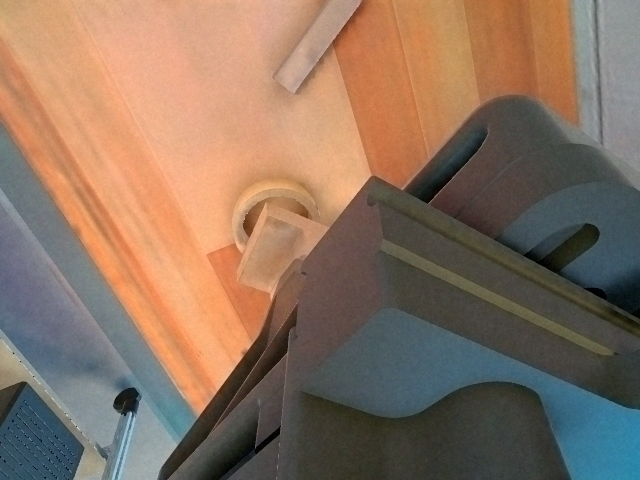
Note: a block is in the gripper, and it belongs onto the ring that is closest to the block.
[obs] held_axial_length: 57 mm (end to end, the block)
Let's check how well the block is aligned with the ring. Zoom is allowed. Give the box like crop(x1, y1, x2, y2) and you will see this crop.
crop(190, 150, 370, 330)
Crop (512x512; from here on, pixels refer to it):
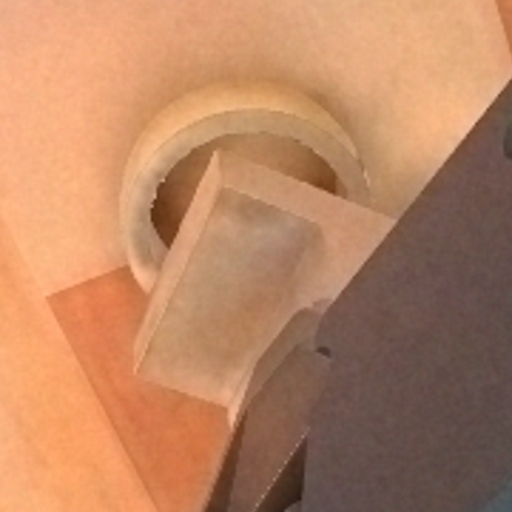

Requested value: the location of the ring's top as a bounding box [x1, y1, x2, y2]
[121, 107, 375, 341]

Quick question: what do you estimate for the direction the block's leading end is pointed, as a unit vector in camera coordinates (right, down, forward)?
[-0.15, -0.40, 0.90]

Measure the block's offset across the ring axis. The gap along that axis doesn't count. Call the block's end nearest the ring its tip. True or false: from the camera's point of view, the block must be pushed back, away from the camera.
True

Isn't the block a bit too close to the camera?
Yes

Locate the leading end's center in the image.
(268, 274)

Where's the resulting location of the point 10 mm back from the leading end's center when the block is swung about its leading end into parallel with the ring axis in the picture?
(275, 305)

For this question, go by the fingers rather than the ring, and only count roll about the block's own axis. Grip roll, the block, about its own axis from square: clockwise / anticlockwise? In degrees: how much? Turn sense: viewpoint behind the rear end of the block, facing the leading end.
3.4° anticlockwise

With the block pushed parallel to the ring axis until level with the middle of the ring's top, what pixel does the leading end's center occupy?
(253, 212)

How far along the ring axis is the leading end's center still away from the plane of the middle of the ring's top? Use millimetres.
23.3 mm

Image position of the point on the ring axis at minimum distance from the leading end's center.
(265, 292)

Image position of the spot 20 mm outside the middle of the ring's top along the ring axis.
(263, 282)
